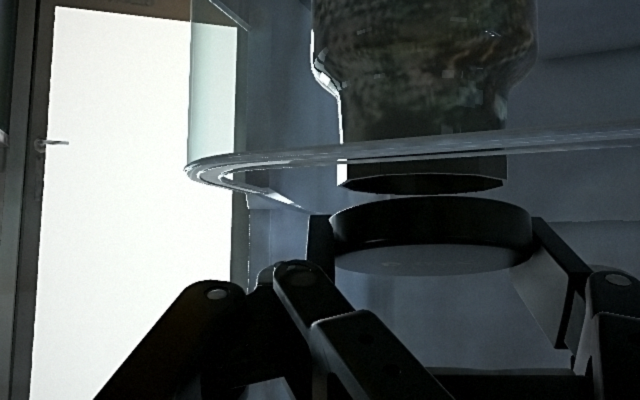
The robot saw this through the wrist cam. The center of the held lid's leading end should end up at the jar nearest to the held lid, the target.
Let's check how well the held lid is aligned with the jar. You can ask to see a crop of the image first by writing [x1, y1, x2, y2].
[290, 20, 590, 320]
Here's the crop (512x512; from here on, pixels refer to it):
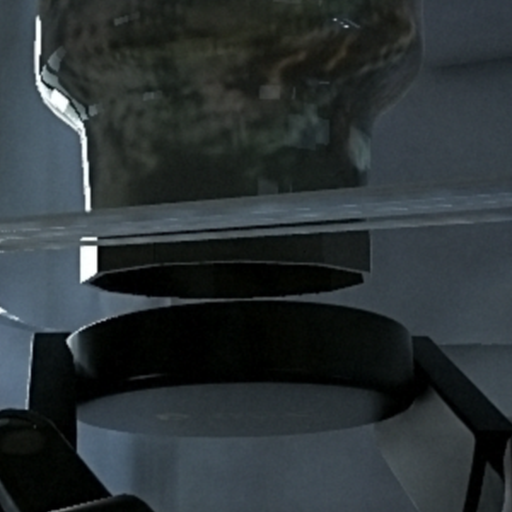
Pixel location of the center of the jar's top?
[224, 284]
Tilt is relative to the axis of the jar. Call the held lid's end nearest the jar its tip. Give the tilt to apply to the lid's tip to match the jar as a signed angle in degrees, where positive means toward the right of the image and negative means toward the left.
+2°
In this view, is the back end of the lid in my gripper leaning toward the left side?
No
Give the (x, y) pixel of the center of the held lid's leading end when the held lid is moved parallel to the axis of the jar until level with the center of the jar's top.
[231, 279]
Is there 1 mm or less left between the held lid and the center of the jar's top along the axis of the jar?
No
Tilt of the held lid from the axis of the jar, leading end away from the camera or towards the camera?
Away
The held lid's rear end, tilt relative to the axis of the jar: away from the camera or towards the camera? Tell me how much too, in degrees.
Towards, 10°
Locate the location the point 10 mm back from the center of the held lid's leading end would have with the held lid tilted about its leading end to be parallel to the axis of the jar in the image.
[231, 404]
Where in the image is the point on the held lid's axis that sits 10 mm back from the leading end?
[233, 403]
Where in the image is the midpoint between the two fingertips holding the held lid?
[221, 374]
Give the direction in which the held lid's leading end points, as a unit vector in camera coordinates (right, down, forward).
[0.01, -0.96, 0.28]
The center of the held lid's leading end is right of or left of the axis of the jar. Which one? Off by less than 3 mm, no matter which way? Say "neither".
neither
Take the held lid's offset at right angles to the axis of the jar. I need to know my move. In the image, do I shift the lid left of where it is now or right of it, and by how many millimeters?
Left of it, 1 mm
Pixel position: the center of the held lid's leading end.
[231, 346]
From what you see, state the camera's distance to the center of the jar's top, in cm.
17.3 cm
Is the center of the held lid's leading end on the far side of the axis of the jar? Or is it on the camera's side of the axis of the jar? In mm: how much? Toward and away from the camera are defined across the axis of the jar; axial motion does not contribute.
Unclear from this view: somewhere between 11 mm to the camera's side and 0 mm. I'd look again from closer, or from another side.
